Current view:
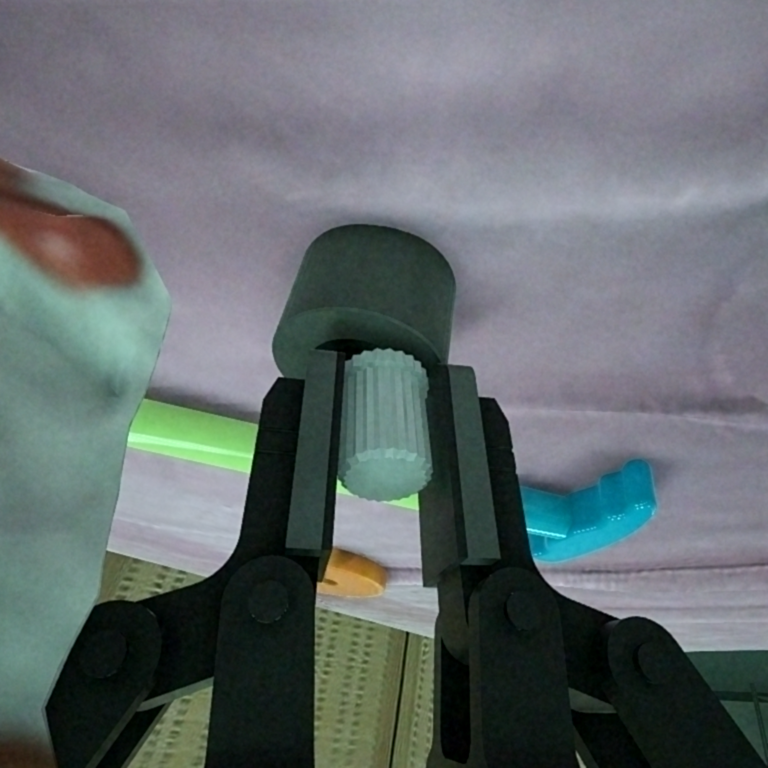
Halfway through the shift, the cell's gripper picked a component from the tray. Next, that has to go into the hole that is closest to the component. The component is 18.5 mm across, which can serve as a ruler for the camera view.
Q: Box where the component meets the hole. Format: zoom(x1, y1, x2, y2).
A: zoom(220, 240, 510, 530)
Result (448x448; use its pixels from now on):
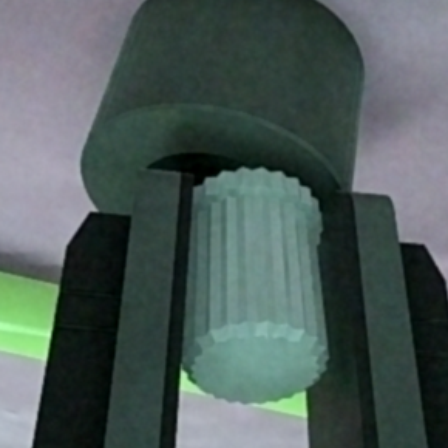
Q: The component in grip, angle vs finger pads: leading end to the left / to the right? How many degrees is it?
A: 0.0 deg
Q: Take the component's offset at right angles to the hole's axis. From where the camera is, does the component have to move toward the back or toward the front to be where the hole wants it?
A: back
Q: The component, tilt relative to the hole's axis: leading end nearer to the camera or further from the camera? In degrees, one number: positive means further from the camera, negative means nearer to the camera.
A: 10.4
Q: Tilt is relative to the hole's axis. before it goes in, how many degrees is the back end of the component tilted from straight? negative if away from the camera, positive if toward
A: +10.4°
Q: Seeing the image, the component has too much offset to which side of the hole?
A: The right
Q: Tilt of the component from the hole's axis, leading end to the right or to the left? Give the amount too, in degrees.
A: Left, 9.4 deg
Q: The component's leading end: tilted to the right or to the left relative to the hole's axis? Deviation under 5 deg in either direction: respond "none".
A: Left
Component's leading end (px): (250,218)
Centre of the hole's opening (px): (212,202)
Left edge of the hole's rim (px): (137,185)
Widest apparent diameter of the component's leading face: 141 px
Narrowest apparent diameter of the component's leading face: 97 px
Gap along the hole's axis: 0.55 cm
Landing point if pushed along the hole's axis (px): (256,185)
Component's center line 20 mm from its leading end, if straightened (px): (221,357)
